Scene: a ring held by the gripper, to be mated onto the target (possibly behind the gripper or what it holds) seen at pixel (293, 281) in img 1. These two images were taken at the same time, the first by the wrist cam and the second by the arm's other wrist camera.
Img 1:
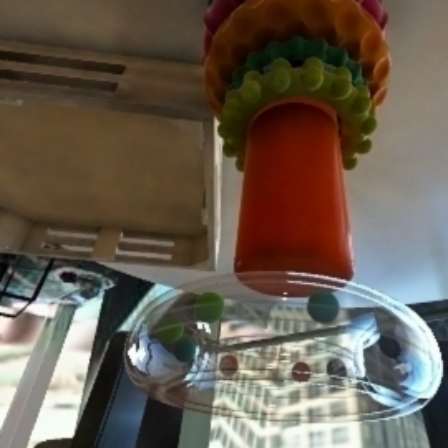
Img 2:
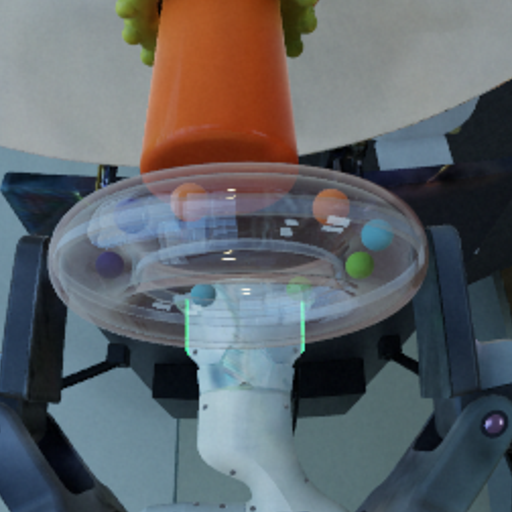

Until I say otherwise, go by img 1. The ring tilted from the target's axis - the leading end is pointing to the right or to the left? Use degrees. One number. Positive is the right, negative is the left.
0
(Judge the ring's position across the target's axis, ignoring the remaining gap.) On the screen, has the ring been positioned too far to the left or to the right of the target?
It has been positioned too far to the left.
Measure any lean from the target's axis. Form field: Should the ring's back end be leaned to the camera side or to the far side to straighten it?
The back end should be leaned 5° to the far side.
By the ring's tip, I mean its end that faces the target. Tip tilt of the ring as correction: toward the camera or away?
As correction, the tip should be tilted 5° toward the camera.
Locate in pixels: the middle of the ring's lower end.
(278, 324)
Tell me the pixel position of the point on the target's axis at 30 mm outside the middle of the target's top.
(294, 382)
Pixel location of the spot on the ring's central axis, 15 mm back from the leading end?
(277, 378)
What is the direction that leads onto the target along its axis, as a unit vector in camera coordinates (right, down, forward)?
[0.05, -0.83, 0.55]
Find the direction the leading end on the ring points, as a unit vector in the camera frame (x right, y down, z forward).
[0.06, -0.78, 0.62]
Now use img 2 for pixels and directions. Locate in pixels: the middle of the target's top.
(219, 182)
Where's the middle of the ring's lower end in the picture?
(238, 234)
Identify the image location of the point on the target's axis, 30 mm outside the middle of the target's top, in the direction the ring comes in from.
(217, 294)
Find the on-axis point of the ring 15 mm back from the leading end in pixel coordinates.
(238, 294)
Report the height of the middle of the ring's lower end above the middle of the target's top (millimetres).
14.5
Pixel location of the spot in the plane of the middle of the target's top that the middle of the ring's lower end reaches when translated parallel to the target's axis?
(237, 183)
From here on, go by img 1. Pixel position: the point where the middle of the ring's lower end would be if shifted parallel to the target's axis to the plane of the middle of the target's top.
(279, 280)
